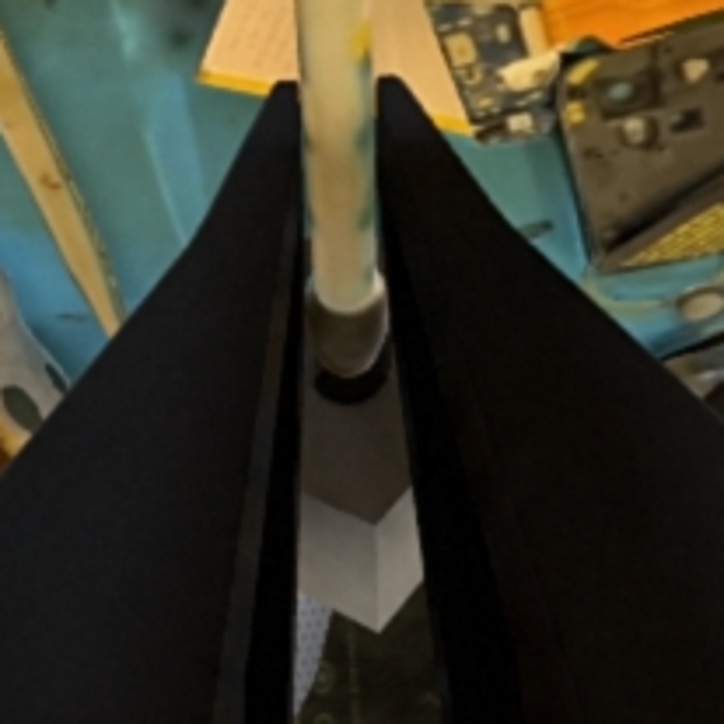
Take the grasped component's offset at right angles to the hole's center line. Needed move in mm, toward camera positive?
-11 mm
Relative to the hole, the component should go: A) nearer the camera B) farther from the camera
B
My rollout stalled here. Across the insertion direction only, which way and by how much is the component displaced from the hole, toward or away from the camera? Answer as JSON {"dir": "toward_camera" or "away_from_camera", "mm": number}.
{"dir": "toward_camera", "mm": 11}
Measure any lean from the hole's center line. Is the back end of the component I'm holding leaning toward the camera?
No.
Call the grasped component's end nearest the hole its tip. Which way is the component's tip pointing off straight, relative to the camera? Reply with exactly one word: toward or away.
toward
